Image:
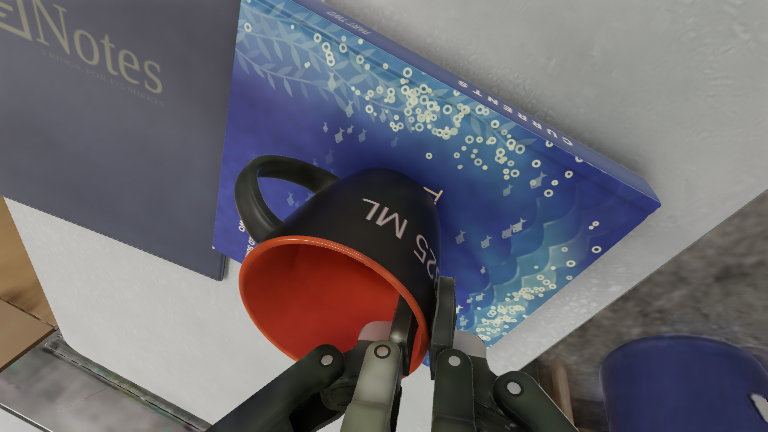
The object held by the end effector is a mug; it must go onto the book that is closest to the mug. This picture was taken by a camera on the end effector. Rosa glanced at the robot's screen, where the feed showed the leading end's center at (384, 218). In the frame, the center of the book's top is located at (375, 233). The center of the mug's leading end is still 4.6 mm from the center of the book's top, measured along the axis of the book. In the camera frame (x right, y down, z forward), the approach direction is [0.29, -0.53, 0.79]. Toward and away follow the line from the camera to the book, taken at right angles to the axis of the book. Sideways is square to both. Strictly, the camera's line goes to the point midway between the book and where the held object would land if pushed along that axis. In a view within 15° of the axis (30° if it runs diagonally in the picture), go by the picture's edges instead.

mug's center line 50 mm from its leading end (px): (356, 268)
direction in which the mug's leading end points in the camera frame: [0.29, -0.52, 0.80]
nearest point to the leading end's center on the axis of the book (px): (372, 237)
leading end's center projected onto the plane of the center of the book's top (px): (386, 214)
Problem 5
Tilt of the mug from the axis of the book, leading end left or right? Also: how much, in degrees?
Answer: 0°
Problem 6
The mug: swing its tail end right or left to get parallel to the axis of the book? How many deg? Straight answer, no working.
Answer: 0°
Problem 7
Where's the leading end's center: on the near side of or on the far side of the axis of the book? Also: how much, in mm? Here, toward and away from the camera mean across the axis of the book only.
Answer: near side, 19 mm
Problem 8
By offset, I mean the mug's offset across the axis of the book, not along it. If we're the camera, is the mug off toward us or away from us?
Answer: toward us
